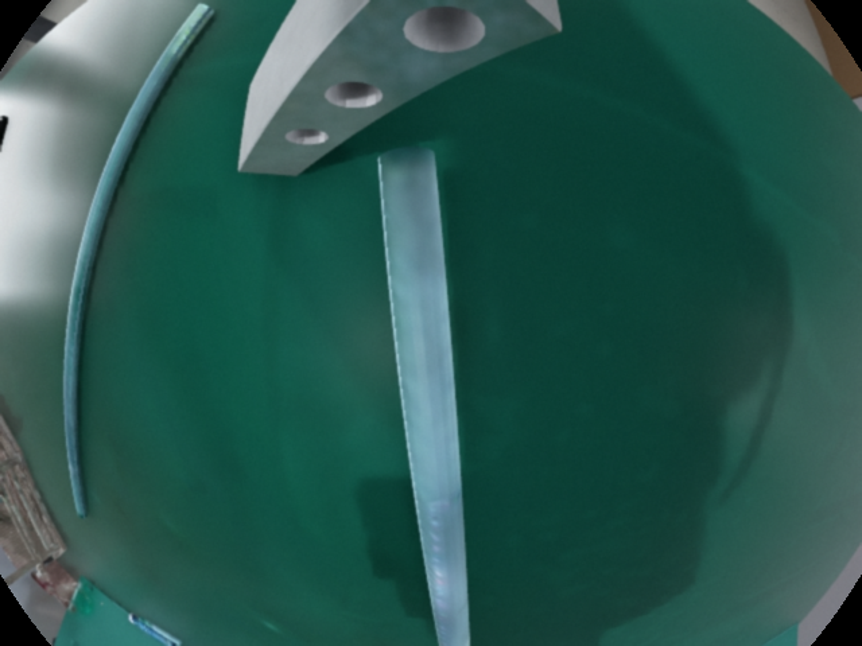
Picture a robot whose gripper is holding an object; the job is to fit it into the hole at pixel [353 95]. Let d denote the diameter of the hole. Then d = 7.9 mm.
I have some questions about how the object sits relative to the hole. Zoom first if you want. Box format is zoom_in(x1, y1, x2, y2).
zoom_in(230, 50, 630, 450)
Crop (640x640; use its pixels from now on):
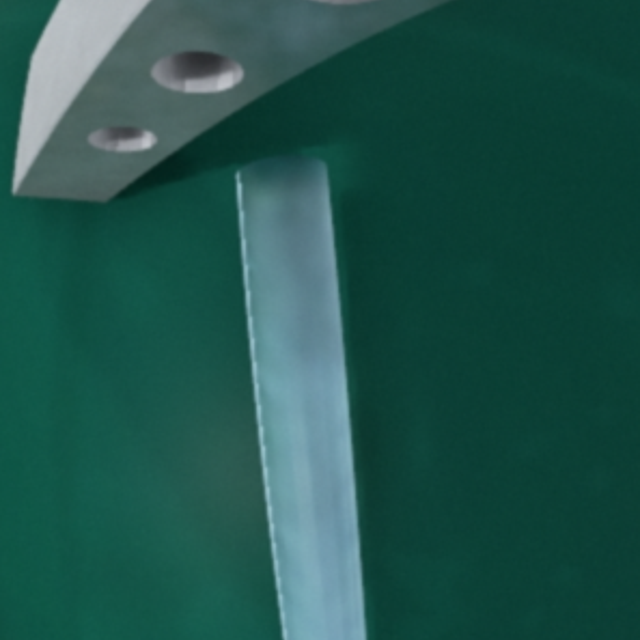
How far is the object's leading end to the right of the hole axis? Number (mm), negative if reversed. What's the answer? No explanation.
+7.6
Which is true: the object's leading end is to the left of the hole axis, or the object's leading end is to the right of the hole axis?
right
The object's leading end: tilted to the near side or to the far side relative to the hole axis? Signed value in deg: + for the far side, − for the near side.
+1.2
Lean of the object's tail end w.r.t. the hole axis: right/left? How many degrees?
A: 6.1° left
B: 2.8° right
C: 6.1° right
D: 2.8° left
C
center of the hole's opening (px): [197, 73]
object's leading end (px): [281, 171]
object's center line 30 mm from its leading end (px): [314, 529]
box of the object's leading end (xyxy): [237, 155, 326, 184]
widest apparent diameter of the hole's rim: 93 px
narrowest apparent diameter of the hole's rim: 41 px
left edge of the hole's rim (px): [151, 74]
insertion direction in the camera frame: [0.02, -0.99, -0.16]
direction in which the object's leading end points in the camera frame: [-0.09, -0.98, -0.15]
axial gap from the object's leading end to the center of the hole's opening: 9.5 mm
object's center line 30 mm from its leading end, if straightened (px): [276, 530]
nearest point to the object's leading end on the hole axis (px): [189, 171]
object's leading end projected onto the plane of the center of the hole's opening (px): [285, 72]
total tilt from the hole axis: 6.2°
